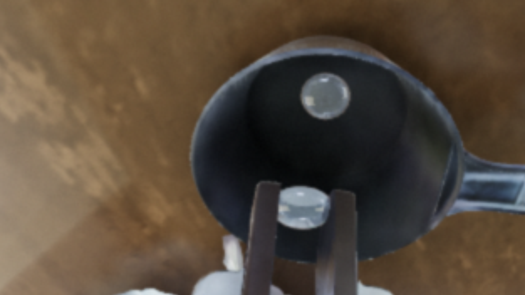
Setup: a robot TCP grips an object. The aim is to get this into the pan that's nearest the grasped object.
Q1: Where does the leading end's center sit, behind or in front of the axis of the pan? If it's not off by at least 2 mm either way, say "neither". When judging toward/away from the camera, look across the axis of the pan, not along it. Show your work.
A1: Leading end at (302, 197), pan at (325, 173)
Gap along the axis ≈ 14.4 mm
Pushed straight in, it lands at (304, 170)
Its miss has a component of 1.8 px toward the viewer
Scale that way ≈ 2.42 px/mm
Offset = 1.8 / 2.42 = 0.7 mm
Answer: neither
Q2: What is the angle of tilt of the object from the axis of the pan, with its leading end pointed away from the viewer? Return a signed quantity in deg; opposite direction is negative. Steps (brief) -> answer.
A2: Leading end at (302, 197)
10 mm back along its center line: (300, 227)
If it were straight, that would be at (300, 219)
The difference has a component of 10.4 px away from the viewer
At about 2.56 px/mm, that's 10.4 / 2.56 = 4.1 mm
Its back end leans asin(4.1 / 10) = 24° that way, so its leading end points toward the viewer
Answer: -24
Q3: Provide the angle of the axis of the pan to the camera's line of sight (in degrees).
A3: 36
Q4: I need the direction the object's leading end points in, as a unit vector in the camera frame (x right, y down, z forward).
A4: [0.05, -0.83, 0.55]
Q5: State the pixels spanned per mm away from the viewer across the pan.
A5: 2.4
